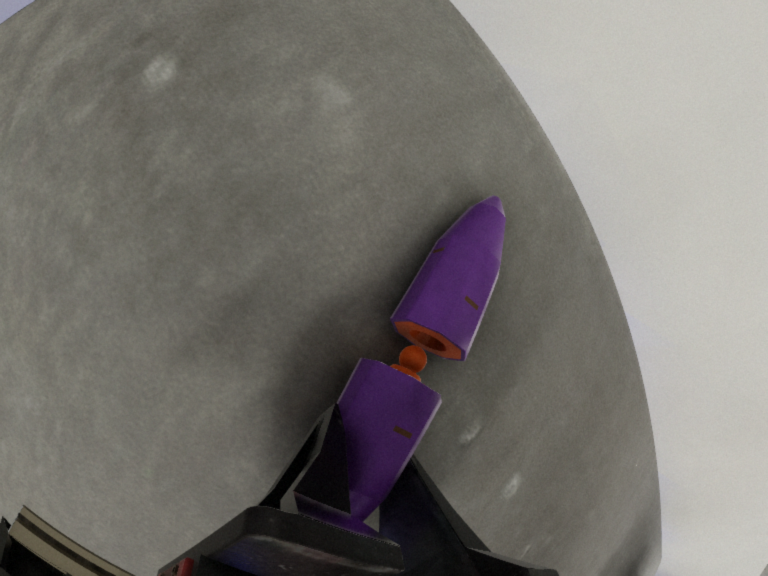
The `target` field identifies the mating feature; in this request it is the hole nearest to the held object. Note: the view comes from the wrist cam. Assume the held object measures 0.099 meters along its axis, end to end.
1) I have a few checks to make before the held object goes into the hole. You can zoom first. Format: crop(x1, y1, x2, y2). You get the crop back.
crop(340, 280, 500, 440)
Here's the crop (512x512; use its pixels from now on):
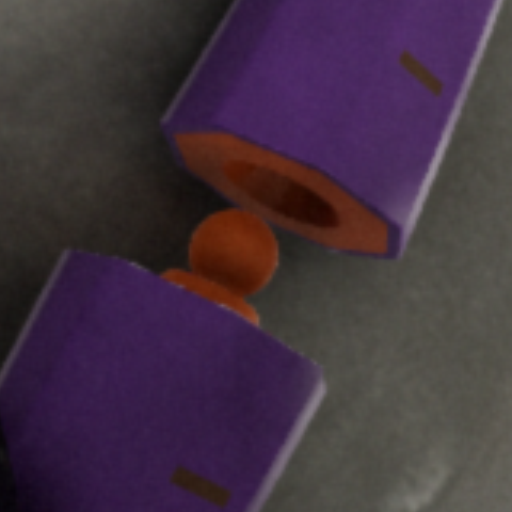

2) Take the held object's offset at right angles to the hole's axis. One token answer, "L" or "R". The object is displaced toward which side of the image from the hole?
L

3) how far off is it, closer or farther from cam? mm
closer, 4.8 mm

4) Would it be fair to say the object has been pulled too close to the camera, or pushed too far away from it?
pulled

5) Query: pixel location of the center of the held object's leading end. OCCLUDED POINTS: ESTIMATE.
(253, 215)

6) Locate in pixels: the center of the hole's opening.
(282, 194)

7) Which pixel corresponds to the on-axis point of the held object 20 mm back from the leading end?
(178, 357)

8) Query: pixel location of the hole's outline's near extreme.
(290, 178)

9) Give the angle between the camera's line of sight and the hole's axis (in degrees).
75

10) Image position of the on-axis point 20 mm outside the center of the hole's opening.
(210, 330)

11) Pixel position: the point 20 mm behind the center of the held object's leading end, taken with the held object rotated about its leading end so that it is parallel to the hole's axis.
(176, 357)

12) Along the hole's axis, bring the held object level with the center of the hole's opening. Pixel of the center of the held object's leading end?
(272, 178)
